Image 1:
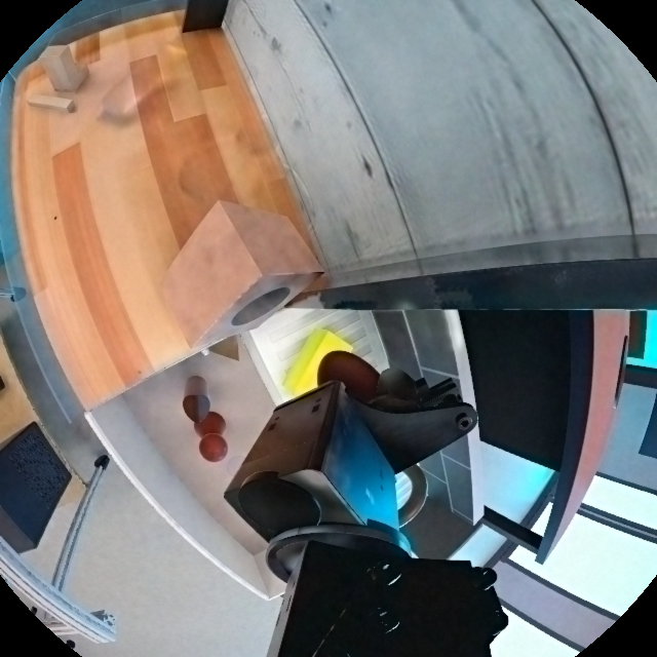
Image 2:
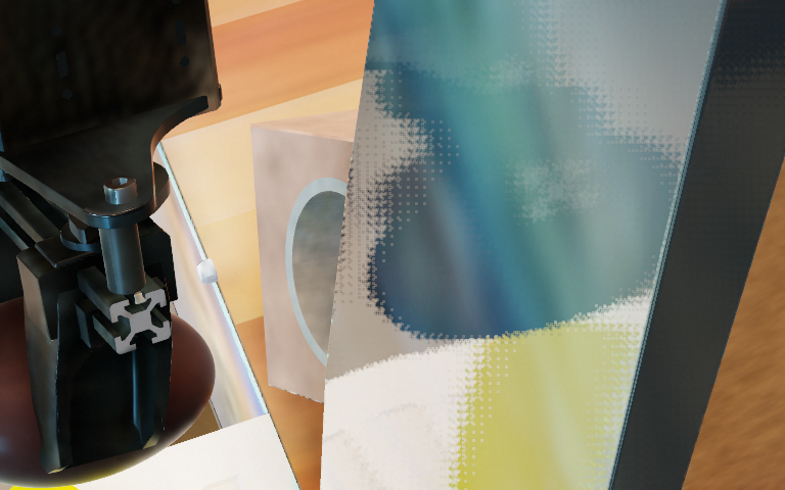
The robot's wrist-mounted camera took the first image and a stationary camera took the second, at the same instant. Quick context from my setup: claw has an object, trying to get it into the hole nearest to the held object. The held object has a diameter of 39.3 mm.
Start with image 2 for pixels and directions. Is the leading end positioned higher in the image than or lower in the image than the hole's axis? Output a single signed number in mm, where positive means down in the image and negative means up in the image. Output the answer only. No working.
13
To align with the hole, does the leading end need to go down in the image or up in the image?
up
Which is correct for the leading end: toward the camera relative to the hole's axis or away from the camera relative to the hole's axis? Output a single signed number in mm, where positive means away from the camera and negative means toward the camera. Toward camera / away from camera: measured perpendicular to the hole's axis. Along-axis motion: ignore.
-13
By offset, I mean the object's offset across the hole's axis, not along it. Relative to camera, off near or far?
Near
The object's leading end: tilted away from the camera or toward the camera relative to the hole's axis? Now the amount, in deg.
away, 2°
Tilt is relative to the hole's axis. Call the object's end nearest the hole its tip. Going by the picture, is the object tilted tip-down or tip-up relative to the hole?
tip-down
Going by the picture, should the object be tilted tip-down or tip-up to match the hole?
tip-up
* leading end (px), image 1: (327, 353)
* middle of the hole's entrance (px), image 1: (261, 307)
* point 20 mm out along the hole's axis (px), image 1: (278, 335)
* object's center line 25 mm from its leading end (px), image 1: (350, 390)
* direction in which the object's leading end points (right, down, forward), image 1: [-0.53, -0.84, 0.13]
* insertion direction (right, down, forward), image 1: [-0.54, -0.84, 0.07]
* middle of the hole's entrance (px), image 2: (338, 279)
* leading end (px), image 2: (208, 366)
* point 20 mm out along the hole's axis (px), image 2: (262, 293)
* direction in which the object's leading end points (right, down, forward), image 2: [0.82, -0.10, 0.57]
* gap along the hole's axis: 44 mm
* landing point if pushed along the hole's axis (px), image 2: (380, 331)
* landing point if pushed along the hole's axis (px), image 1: (288, 290)
